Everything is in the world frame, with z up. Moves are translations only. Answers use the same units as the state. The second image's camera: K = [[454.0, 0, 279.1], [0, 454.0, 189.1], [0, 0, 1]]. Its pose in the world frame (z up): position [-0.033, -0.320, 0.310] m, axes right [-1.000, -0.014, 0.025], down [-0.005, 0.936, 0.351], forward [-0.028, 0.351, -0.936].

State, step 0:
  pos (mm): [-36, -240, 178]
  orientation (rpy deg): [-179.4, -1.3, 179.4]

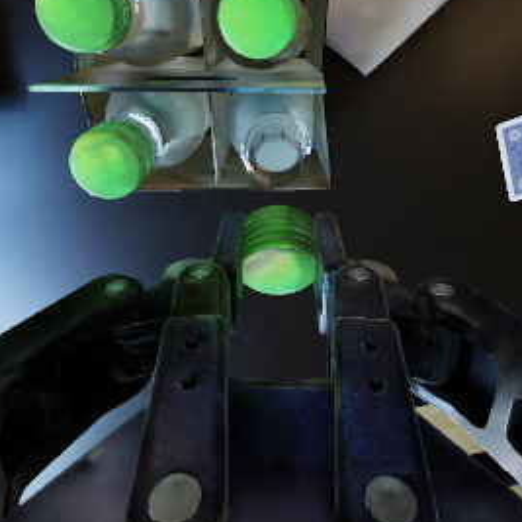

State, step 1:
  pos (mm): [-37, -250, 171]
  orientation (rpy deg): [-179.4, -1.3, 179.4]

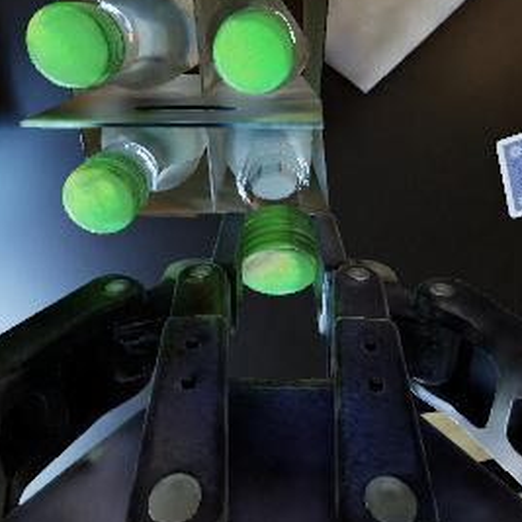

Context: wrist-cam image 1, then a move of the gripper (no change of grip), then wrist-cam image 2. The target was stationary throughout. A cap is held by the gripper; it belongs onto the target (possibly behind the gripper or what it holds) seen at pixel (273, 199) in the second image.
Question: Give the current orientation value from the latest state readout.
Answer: [-179.4, -1.3, 179.4]
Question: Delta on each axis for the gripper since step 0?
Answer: [-1, -10, -7]
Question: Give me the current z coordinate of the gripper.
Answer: 171 mm
